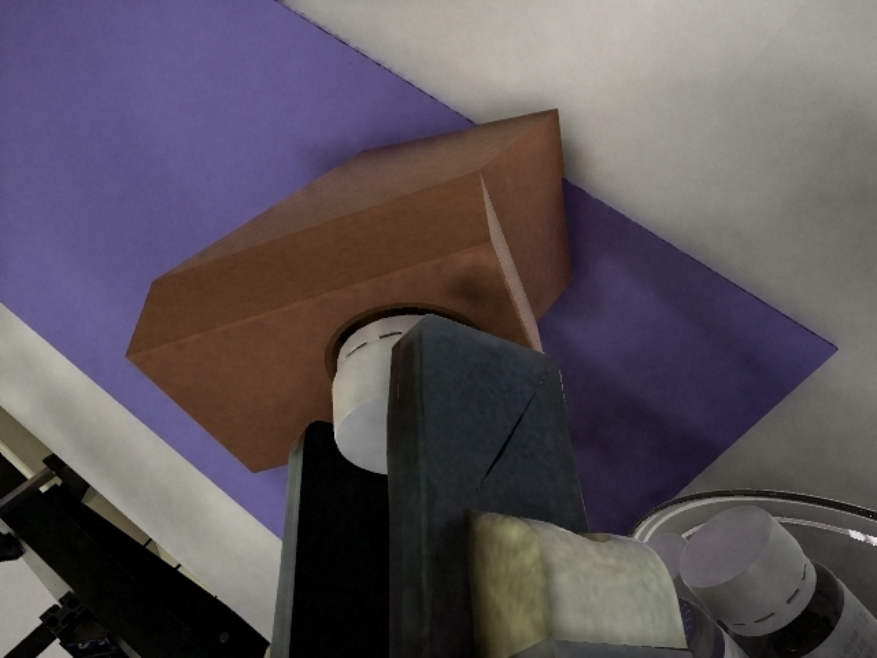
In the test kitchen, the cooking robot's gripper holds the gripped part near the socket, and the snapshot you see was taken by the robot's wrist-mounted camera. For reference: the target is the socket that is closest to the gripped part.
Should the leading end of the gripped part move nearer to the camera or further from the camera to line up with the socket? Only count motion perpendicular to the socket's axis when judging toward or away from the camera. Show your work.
Leading end at (407, 361), socket at (408, 362)
Gap along the axis ≈ 1.2 mm
Pushed straight in, it lands at (406, 355)
Its miss has a component of 7.0 px nearer to the camera
Scale that way ≈ 4.36 px/mm
Offset = 7.0 / 4.36 = 1.6 mm
Final answer: Further
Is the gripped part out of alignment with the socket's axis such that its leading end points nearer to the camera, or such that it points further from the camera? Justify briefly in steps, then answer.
If it were straight, the gripped part would be seen about 49° from end-on
It's seen about 51° from end-on
Its tail end leans 51 - 49 = 2° further from the camera, so its leading end points nearer to the camera
Final answer: Nearer
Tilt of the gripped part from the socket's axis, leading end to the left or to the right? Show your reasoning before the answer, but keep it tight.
Leading end at (407, 361)
10 mm back along its center line: (411, 416)
If it were straight, that would be at (408, 415)
The difference has a component of 3.1 px to the right
At about 7.17 px/mm, that's 3.1 / 7.17 = 0.4 mm
Its tail end leans asin(0.4 / 10) = 2° that way, so its leading end points to the left
Final answer: Left
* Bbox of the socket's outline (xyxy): [330, 307, 484, 409]
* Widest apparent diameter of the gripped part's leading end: 138 px
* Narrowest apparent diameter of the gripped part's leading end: 87 px
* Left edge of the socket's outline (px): (331, 364)
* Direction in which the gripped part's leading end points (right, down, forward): [-0.09, -0.74, 0.66]
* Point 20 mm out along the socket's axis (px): (411, 476)
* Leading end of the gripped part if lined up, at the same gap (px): (408, 368)
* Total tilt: 3 degrees
